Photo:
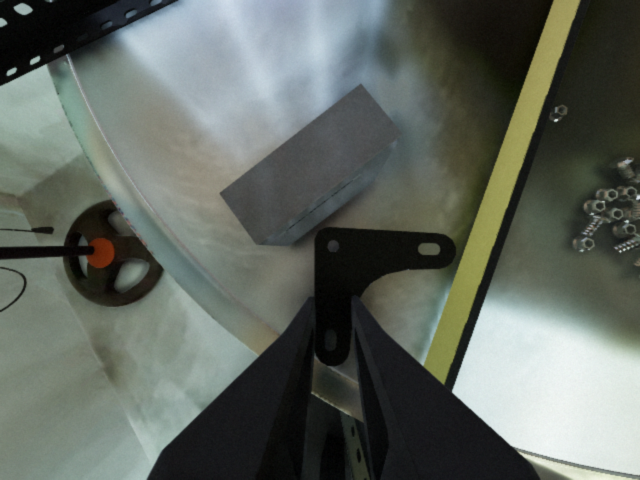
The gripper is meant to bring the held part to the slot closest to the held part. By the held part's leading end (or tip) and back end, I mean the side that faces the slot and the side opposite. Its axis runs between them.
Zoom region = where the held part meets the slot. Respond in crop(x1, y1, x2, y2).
crop(210, 90, 420, 300)
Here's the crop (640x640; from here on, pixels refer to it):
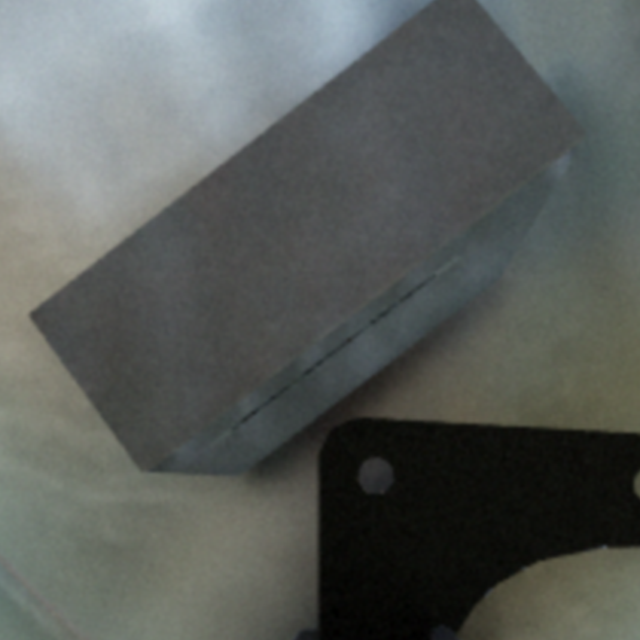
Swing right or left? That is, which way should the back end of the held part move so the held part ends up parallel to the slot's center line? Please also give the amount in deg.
6° left
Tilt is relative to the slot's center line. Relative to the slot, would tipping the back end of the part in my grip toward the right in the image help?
No
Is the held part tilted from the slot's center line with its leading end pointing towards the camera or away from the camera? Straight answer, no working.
Towards
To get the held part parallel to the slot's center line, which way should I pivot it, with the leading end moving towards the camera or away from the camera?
Away
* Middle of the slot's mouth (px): (333, 352)
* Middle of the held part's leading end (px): (331, 429)
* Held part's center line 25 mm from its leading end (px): (428, 532)
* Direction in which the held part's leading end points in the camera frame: [-0.68, -0.73, 0.05]
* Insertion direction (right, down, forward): [-0.60, -0.80, 0.07]
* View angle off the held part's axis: 85°
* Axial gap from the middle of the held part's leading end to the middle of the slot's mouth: 1.09 cm
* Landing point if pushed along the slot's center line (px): (295, 380)
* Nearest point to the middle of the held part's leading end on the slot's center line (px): (370, 400)
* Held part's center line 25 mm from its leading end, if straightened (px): (417, 542)
